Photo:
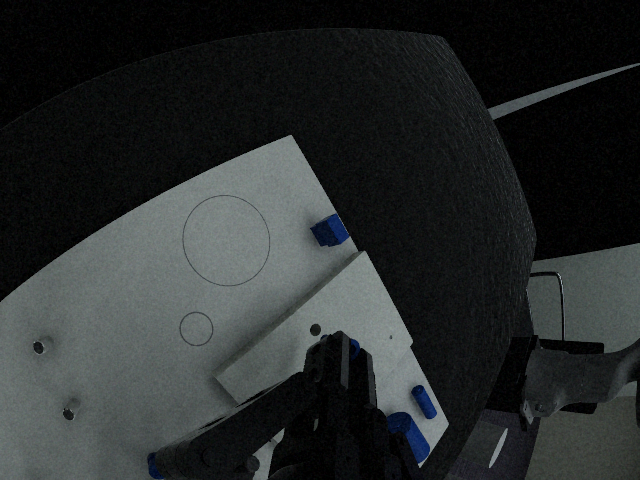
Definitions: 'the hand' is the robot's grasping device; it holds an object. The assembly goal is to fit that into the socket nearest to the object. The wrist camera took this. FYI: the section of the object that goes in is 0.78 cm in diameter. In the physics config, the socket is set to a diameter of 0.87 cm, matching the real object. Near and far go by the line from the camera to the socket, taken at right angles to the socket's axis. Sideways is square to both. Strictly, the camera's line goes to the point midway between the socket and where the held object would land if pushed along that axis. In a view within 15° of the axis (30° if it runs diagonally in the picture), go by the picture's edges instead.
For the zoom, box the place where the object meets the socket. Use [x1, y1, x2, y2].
[250, 290, 350, 390]
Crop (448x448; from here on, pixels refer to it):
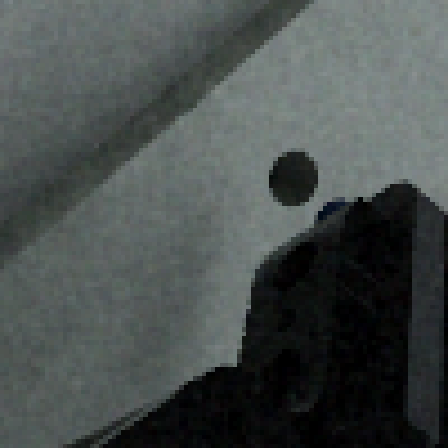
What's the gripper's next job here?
Swing the object's rear end 5° toward the top of the picture, pivoting on its leading end. Shift the object 5.5 mm toward the top of the picture and 8.1 mm further from the camera. Then slide it straight in.
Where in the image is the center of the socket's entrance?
(294, 179)
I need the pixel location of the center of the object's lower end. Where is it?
(335, 225)
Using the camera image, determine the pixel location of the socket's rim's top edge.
(300, 151)
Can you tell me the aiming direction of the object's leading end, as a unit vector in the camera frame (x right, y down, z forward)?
[-0.52, 0.08, 0.85]
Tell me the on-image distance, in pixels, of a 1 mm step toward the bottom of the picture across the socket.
6.3
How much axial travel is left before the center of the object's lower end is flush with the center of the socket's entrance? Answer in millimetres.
24.8 mm
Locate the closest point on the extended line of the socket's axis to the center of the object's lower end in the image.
(389, 195)
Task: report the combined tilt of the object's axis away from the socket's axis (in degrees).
5
